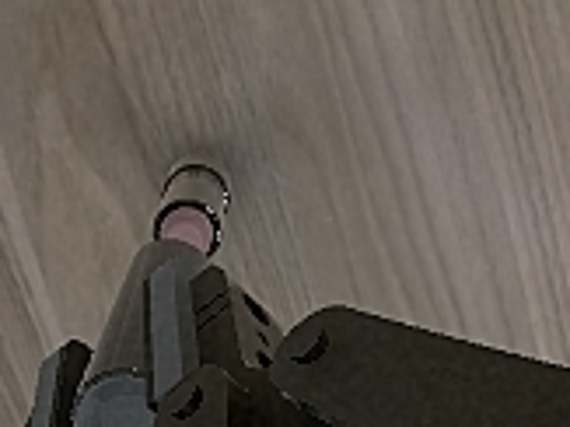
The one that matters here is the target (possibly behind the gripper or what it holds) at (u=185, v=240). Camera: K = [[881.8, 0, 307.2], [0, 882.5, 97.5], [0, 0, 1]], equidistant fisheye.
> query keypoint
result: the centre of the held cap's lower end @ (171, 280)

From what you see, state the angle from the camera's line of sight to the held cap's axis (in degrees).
23°
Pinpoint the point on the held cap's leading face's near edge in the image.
(181, 239)
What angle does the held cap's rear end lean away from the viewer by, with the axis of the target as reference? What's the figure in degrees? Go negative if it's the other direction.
6
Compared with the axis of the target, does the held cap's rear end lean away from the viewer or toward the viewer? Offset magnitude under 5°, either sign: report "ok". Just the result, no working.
away
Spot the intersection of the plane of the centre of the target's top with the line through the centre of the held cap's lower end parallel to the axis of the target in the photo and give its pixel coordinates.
(175, 263)
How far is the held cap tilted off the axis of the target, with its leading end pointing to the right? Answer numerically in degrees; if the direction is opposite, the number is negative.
1
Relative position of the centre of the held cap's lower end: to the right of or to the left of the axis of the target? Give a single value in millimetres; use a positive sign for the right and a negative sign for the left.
-0.7
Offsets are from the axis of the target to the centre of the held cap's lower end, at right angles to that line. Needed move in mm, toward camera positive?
5.7 mm
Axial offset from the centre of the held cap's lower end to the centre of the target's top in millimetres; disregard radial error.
Unclear when looking along the axis: roughly 1 to 21 mm. A look from the side would help.
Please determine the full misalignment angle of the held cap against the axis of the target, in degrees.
6°
